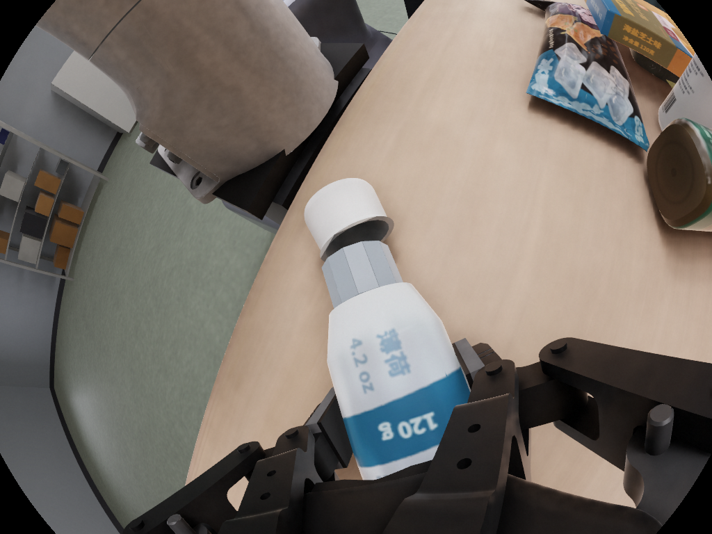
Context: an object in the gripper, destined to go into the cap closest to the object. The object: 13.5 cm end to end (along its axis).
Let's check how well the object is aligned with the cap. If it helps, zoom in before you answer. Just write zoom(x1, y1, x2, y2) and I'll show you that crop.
zoom(170, 140, 560, 530)
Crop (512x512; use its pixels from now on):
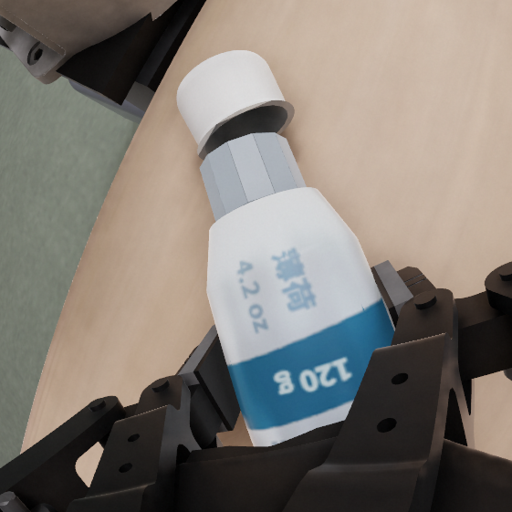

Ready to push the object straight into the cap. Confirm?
Not yet. Swing the object's tail end 6 degrees right and 5 degrees farther from the camera, pivoting on its leading end. Shift the object 4.9 mm right and 3.8 mm farther from the camera. Then guide it straight in.
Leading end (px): x=244, y=157
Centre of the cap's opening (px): x=247, y=133
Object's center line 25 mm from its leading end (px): x=267, y=222
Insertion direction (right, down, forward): [-0.41, -0.85, 0.32]
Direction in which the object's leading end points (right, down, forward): [-0.31, -0.86, 0.41]
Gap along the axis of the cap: 9.5 mm
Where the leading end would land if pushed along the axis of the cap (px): x=233, y=135
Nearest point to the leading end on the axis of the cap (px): x=257, y=154
